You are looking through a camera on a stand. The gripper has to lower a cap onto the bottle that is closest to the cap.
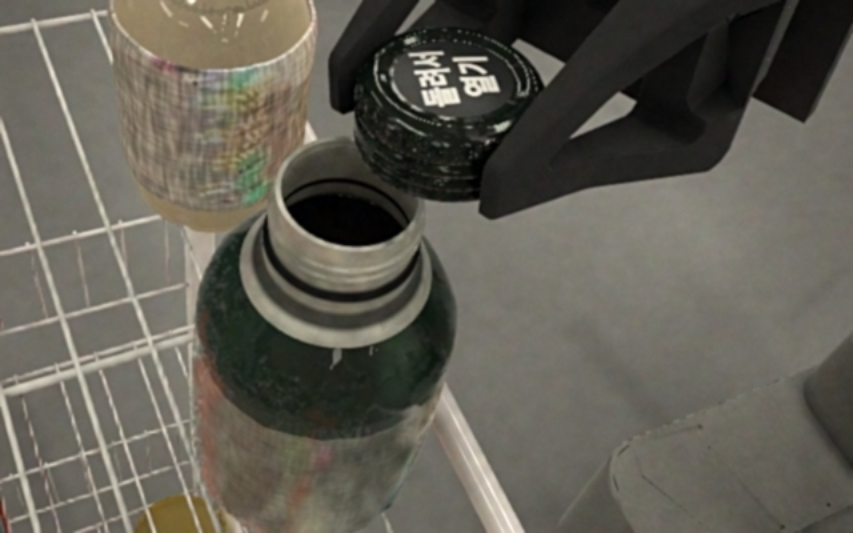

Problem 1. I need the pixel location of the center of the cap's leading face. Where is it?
(444, 140)

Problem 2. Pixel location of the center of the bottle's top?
(350, 190)

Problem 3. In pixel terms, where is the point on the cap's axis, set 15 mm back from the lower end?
(452, 82)

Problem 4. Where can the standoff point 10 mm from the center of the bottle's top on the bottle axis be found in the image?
(357, 159)

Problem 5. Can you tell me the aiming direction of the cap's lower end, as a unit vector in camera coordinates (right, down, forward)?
[-0.09, 0.66, 0.74]

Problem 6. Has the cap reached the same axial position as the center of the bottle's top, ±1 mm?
No

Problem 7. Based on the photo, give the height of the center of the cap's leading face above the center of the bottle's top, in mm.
12 mm

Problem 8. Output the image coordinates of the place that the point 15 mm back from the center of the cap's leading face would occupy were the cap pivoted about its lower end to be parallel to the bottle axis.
(460, 87)

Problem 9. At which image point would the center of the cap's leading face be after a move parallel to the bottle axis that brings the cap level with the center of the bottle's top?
(433, 178)

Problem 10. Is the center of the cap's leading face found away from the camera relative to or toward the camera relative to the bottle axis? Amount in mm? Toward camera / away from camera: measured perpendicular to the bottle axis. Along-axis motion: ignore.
Away, 9 mm

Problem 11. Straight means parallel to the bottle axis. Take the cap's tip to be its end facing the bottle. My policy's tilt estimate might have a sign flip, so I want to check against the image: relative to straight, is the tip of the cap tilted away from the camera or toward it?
The tip is tilted toward the camera.

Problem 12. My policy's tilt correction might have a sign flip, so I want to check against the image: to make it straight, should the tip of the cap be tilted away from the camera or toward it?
The tip should be tilted away from the camera.
